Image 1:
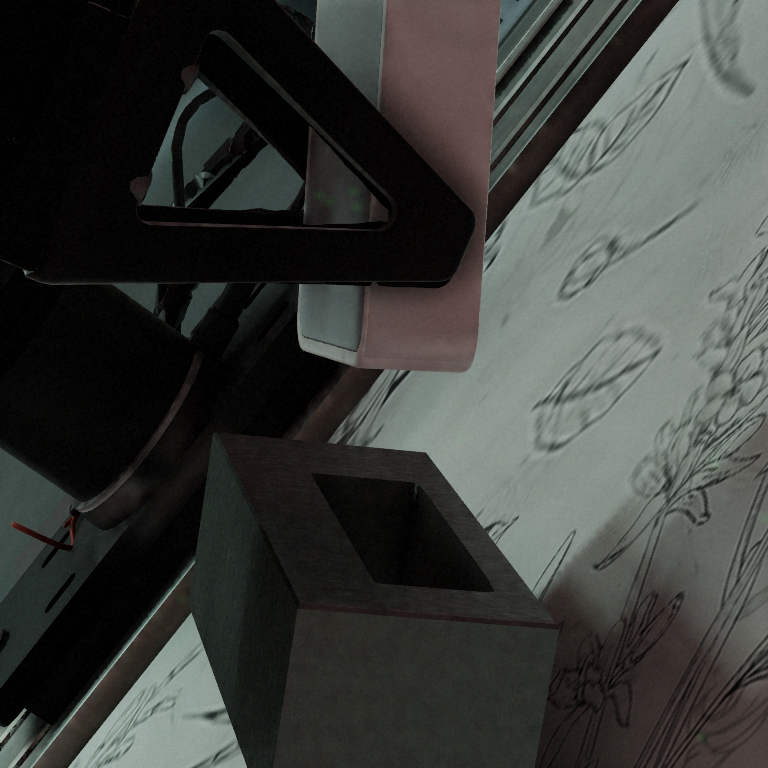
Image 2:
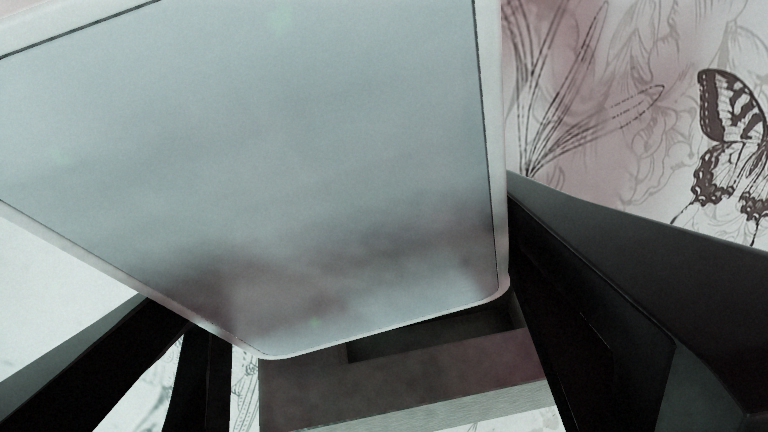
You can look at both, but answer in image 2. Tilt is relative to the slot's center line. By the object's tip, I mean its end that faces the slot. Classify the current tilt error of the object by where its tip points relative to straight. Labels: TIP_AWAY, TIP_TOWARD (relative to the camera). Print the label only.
TIP_AWAY
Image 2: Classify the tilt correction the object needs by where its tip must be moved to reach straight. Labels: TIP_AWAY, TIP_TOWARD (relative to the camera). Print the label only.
TIP_TOWARD
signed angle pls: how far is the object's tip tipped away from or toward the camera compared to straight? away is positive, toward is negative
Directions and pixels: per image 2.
+5°
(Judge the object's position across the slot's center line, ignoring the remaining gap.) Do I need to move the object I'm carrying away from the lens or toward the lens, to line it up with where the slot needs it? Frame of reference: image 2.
I need to move it away from the lens.
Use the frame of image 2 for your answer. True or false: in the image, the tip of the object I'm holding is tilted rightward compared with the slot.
True
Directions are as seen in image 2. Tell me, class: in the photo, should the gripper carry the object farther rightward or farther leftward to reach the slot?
It should carry it farther rightward.
